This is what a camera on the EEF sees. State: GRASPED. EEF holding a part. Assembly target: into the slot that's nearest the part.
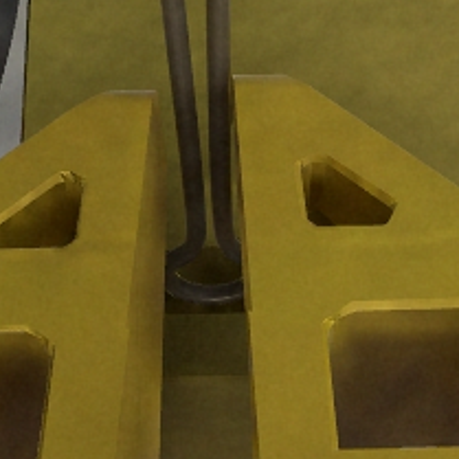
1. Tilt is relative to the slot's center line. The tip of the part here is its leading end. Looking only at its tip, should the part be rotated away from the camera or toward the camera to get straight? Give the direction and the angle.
Away from the camera, 8°
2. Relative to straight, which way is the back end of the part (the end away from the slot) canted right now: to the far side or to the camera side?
Far side
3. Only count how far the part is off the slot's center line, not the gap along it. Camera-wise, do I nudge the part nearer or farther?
farther
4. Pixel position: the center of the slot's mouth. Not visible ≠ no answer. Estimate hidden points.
(233, 278)
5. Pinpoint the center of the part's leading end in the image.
(214, 299)
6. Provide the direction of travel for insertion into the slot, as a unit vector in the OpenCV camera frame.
[-0.03, 0.49, 0.87]
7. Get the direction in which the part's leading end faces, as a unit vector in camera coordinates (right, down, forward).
[-0.02, 0.60, 0.80]
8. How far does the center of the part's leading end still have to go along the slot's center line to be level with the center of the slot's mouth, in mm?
2.8 mm
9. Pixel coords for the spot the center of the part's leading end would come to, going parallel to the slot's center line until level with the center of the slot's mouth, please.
(215, 313)
